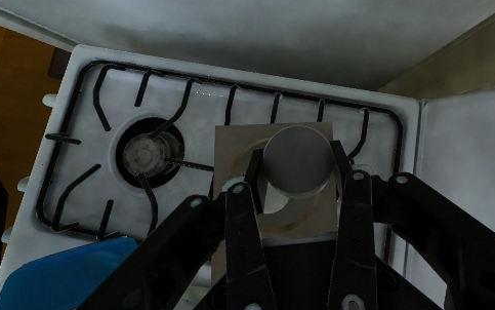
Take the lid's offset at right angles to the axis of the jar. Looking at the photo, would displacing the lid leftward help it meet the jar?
Yes
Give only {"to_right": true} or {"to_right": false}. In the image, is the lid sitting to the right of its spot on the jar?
{"to_right": true}
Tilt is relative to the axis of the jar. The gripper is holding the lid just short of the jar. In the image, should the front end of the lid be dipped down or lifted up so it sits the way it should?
up
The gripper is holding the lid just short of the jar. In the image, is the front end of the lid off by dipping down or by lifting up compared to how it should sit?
down
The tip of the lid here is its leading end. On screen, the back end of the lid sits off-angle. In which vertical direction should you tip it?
Down
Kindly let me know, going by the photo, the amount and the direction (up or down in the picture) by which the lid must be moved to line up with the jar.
Down, 22.4 mm
